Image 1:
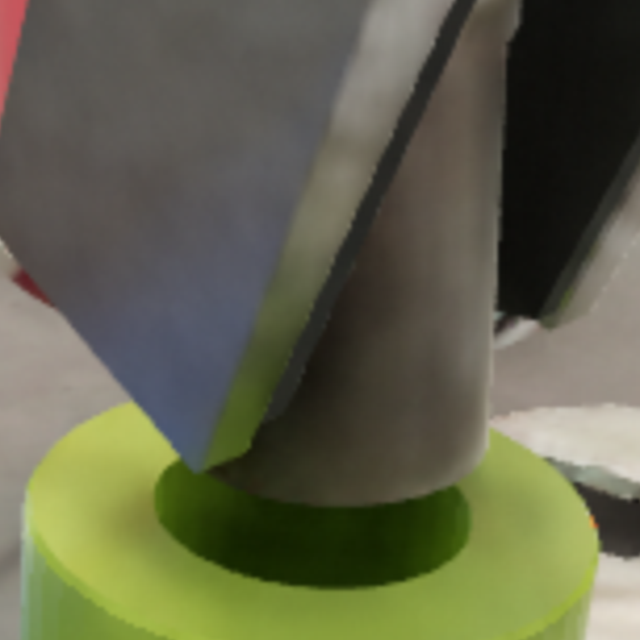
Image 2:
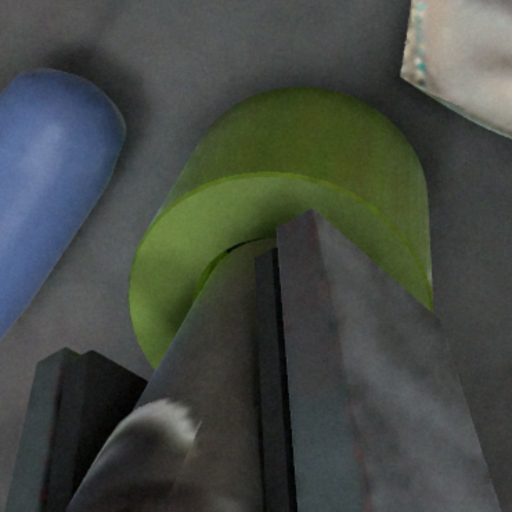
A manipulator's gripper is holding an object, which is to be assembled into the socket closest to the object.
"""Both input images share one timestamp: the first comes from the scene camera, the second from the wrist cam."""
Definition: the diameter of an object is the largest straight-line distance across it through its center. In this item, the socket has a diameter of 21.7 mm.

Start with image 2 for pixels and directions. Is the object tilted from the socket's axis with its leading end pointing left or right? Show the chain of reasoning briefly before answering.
Leading end at [285, 315]
20 mm back along its center line: [243, 426]
If it were straight, that would be at [258, 432]
The difference has a component of 16.2 px left
At about 10.3 px/mm, that's 16.2 / 10.3 = 1.6 mm
Its tail end leans asin(1.6 / 20) = 5° that way, so its leading end points right
Answer: right
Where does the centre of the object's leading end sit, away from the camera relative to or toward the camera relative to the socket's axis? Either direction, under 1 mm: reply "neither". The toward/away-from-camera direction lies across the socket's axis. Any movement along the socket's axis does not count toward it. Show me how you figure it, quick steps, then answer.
Image 2: leading end at [285, 315], socket at [277, 315]
Image 1: leading end at [336, 436], socket at [313, 505]
Let g be the gap along the axis, d the offset away from image 2's camera, and s the offset to the right in image 2
s ≈ 1.0 mm
In image 2 it looks -0.2 mm out along the axis: 0.57 g + 0.82 d - 0.01 s = -0.2
In image 1 it looks 4.8 mm out along the axis: 0.88 g - 0.48 d - 0.01 s = 4.8
Solving: g = 3.9 mm, d = -2.9 mm
Answer: toward
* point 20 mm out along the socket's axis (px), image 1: [340, 231]
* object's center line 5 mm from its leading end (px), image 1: [337, 369]
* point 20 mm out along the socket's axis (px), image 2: [249, 426]
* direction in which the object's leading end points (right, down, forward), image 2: [0.18, -0.32, 0.93]
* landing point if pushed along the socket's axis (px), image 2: [290, 296]
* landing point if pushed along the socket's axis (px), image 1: [331, 486]
